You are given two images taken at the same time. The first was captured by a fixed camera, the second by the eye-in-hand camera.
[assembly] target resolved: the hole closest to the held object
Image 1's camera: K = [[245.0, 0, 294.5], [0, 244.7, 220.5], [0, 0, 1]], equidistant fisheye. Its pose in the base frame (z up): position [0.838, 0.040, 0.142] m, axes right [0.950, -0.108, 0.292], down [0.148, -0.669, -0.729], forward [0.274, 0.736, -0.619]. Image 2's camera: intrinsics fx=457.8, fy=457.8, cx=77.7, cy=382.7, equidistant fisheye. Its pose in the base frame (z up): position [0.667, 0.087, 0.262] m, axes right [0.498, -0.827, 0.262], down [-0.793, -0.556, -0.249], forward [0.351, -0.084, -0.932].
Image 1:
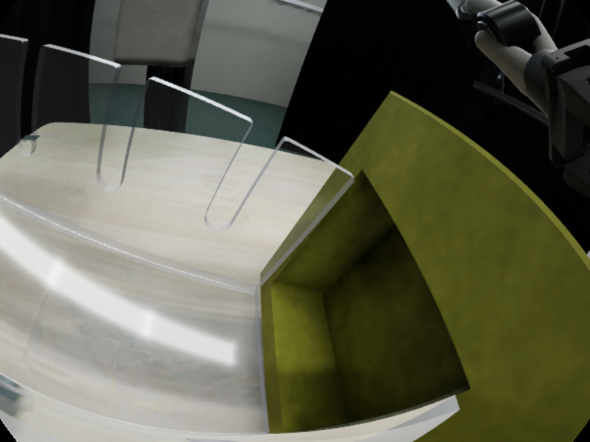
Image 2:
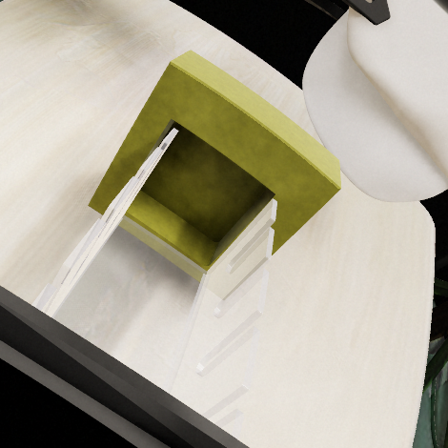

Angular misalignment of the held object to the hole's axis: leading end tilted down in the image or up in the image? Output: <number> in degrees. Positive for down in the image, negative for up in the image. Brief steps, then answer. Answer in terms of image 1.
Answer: Leading end at (309, 326)
50 mm back along its center line: (128, 286)
If it were straight, that would be at (130, 288)
The difference has a component of 2.3 px up in the image
At about 4.19 px/mm, that's 2.3 / 4.19 = 0.5 mm
Its back end leans asin(0.5 / 50) = 1° that way, so its leading end points down in the image
Final answer: 1
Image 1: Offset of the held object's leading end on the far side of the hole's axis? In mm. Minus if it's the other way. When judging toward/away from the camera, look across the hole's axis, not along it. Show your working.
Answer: Image 1: leading end at (309, 326), hole at (324, 317)
Image 2: leading end at (193, 206), hole at (191, 198)
Let g be the gap along the axis, d the offset away from image 1's camera, and s the offset downward in image 1
s ≈ 3.3 mm
In image 1 it looks 3.9 mm out along the axis: 0.82 g + 0.58 d - 0.02 s = 3.9
In image 2 it looks 3.4 mm across the axis (right is positive): -0.57 d + 0.82 s = 3.4
Solving: g = 5.7 mm, d = -1.2 mm
Final answer: -1.2
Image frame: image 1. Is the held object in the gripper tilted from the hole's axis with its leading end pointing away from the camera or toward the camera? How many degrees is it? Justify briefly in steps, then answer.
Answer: If it were straight, the held object would be seen about 58° from end-on
It's seen about 54° from end-on
Its back end leans 58 - 54 = 4° toward the camera, so its leading end points away from the camera
Final answer: Away, 4 degrees
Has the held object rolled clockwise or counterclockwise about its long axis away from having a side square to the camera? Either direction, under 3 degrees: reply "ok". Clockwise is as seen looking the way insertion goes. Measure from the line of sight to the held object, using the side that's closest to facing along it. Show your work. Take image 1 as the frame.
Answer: Across its leading end, its midline runs from (294, 243) to (330, 439)
Square to the camera, that would run from (321, 222) to (294, 429)
So it's rolled about 28° counterclockwise
Final answer: Counterclockwise
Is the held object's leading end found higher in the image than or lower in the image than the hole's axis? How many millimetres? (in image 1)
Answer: Lower, 3.3 mm
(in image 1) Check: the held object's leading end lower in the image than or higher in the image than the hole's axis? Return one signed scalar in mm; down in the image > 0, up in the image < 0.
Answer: 3.3
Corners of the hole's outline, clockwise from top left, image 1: (362, 169), (470, 389), (283, 432), (270, 284)
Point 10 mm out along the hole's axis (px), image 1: (296, 313)
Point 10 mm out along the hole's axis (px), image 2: (187, 205)
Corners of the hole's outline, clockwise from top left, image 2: (171, 118), (275, 194), (206, 268), (116, 205)
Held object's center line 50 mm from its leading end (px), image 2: (173, 249)
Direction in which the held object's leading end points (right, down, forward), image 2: [0.39, -0.71, 0.59]
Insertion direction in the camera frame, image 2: [0.43, -0.72, 0.54]
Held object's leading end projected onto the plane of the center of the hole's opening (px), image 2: (196, 202)
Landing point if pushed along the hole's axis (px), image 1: (325, 327)
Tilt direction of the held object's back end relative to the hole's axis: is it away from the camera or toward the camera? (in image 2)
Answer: Toward
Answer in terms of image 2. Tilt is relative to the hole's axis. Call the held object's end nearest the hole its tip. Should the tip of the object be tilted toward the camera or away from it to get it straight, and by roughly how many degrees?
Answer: Toward the camera, 4°
